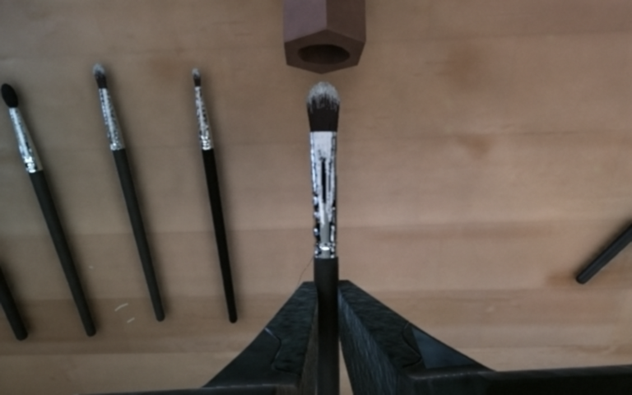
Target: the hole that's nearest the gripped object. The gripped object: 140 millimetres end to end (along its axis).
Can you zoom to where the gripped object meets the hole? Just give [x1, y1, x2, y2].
[190, 30, 400, 240]
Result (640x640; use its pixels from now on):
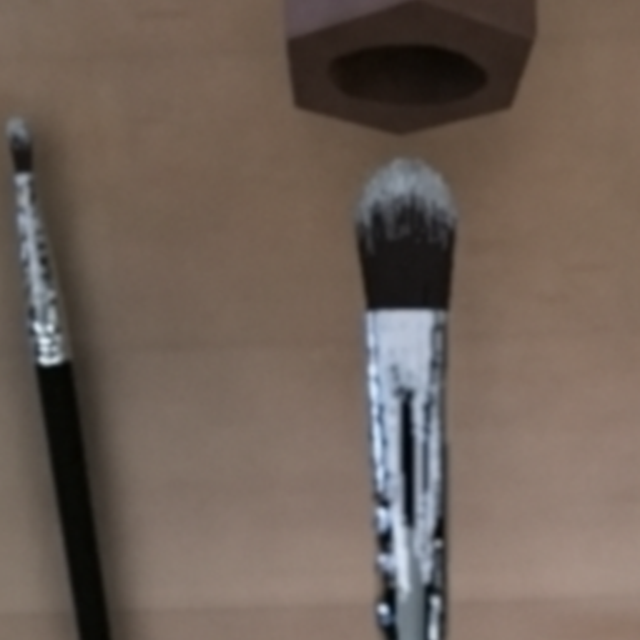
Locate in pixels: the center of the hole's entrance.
(407, 76)
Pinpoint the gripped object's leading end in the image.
(403, 157)
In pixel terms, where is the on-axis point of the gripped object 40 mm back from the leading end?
(411, 559)
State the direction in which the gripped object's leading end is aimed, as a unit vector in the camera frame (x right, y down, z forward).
[-0.02, -1.00, -0.07]
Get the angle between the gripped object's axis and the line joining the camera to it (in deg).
74 degrees
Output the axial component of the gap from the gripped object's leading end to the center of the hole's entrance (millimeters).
8 mm
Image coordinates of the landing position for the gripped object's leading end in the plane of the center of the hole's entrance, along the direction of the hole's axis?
(402, 76)
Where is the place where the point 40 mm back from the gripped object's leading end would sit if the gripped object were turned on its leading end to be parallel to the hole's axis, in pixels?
(409, 562)
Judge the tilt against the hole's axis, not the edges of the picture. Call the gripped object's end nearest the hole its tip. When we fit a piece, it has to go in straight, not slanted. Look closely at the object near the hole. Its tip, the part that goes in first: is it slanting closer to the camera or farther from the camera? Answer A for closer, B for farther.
A
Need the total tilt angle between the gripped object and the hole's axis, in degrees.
8 degrees
